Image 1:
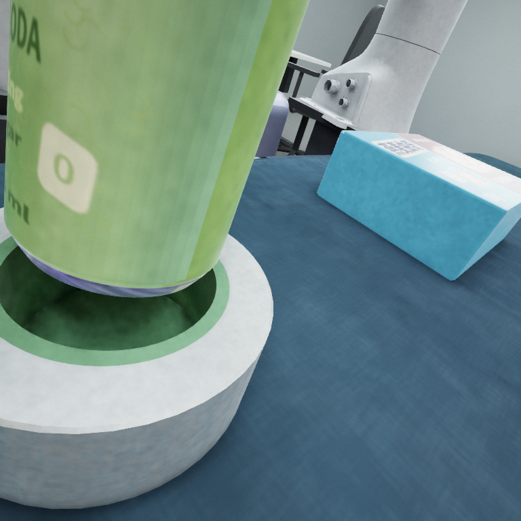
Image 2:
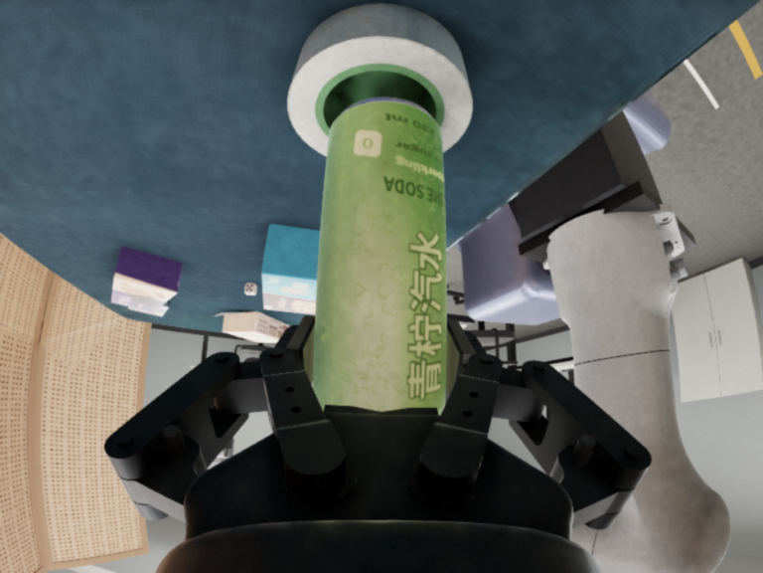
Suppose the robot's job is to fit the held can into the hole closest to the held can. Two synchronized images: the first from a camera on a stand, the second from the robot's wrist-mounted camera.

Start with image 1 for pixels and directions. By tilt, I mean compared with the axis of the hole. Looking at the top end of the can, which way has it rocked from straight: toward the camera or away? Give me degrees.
Away from the camera, 6.0°
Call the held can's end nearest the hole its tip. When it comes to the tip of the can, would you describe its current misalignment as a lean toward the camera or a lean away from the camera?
Toward
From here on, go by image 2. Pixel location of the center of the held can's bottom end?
(385, 126)
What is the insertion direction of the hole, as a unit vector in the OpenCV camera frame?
[0.02, -0.95, 0.31]
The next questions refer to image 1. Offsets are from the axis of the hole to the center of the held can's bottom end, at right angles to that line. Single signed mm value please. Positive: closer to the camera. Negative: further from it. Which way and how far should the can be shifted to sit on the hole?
5
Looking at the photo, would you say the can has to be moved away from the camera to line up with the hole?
No
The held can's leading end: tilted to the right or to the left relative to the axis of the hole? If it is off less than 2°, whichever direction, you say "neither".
left
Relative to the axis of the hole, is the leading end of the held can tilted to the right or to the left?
left
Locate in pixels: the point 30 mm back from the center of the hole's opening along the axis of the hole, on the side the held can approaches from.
(124, 177)
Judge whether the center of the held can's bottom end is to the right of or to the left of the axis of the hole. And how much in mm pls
0 mm
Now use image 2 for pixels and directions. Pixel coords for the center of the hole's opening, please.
(379, 114)
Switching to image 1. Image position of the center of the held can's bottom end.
(121, 247)
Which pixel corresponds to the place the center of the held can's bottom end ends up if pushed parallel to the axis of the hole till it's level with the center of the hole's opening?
(121, 261)
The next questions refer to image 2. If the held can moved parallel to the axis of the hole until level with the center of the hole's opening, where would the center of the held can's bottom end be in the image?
(385, 119)
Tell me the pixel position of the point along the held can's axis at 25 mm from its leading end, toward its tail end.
(384, 168)
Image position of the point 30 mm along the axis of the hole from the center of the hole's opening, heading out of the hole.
(378, 158)
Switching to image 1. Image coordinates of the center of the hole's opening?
(119, 271)
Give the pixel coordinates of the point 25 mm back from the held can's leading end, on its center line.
(138, 167)
